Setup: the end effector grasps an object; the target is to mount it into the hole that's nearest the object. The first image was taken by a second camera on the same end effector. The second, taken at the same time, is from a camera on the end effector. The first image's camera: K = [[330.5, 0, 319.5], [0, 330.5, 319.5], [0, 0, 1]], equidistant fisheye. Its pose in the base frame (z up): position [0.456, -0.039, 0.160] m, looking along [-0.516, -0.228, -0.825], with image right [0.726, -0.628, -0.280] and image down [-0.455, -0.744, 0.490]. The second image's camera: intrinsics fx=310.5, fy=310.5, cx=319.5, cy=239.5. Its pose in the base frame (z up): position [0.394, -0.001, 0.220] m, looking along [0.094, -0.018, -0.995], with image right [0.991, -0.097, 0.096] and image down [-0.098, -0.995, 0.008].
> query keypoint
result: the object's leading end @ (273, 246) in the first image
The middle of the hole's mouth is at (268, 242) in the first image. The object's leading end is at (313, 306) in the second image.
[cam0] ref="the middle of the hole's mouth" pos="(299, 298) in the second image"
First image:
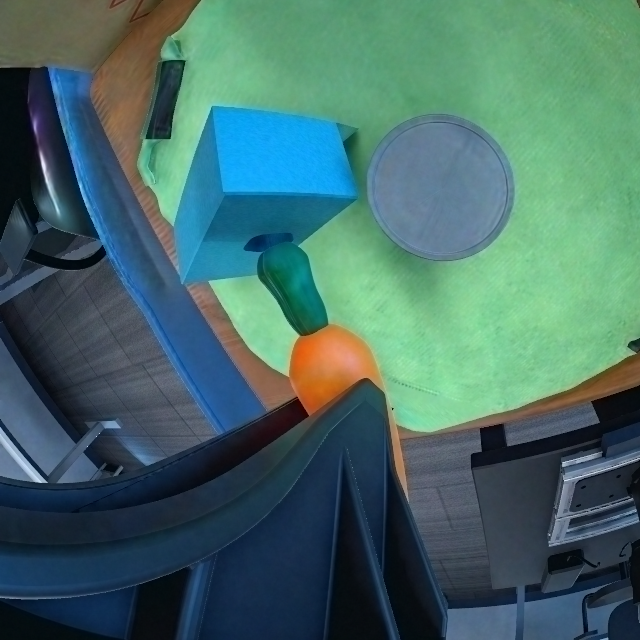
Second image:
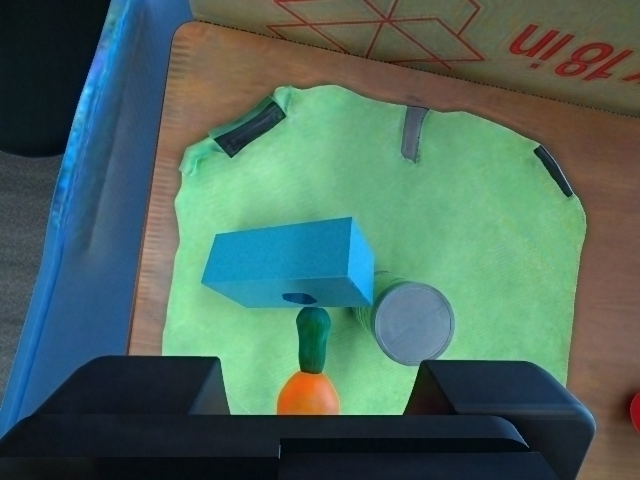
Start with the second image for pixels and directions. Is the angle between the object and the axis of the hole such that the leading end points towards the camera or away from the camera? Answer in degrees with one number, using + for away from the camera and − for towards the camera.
-15
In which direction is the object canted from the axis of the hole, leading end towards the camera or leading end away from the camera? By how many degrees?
towards, 15°
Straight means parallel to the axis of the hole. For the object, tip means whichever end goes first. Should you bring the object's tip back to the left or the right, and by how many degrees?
The right, 5°
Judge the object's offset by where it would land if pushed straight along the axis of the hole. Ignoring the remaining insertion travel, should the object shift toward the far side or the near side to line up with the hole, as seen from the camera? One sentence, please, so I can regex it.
It should shift toward the far side.
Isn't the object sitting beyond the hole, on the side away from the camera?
No
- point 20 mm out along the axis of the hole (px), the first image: (280, 295)
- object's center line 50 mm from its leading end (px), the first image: (337, 383)
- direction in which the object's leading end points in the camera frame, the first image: [-0.42, -0.90, -0.12]
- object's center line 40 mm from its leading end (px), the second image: (309, 394)
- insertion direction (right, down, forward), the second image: [0.11, -0.87, 0.47]
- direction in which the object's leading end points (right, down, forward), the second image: [0.05, -0.97, 0.22]
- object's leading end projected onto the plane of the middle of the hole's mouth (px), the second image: (315, 295)
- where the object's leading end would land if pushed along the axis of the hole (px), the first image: (270, 230)
